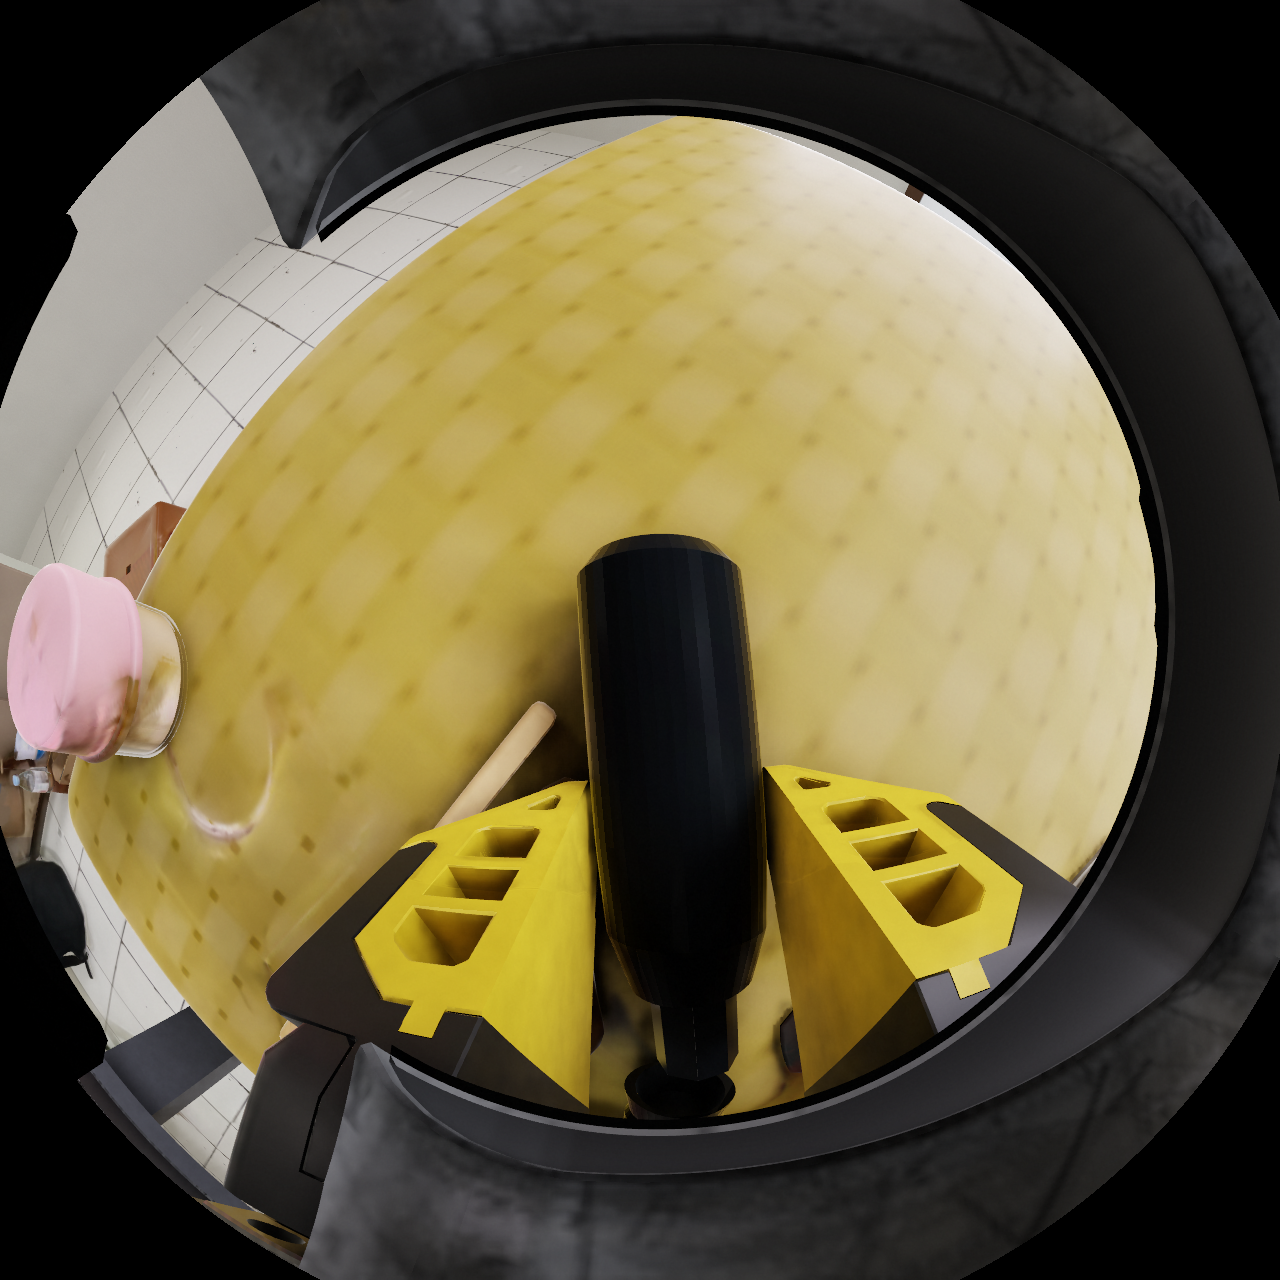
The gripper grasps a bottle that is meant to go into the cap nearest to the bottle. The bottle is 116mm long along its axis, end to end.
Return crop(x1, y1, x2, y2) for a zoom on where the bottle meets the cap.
crop(480, 840, 860, 1220)
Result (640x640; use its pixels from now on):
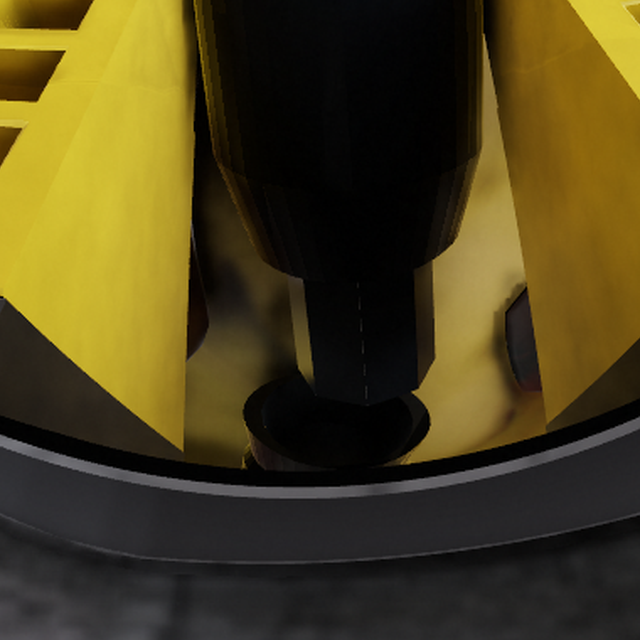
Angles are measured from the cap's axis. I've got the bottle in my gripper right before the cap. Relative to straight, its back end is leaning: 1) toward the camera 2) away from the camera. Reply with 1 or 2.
1
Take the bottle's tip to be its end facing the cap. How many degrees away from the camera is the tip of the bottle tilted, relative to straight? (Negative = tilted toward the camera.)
2.8°
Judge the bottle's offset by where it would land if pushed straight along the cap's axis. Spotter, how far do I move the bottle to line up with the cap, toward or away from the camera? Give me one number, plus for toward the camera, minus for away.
+2 mm
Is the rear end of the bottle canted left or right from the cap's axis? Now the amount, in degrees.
10.5 deg left
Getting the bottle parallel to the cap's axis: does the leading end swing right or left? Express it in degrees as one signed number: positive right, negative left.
-10.5
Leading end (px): (366, 365)
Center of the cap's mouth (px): (337, 417)
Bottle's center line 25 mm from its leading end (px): (358, 225)
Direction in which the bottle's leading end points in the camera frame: [0.08, 0.98, -0.16]
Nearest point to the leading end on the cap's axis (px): (347, 372)
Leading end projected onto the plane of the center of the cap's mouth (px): (356, 410)
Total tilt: 10.9 deg
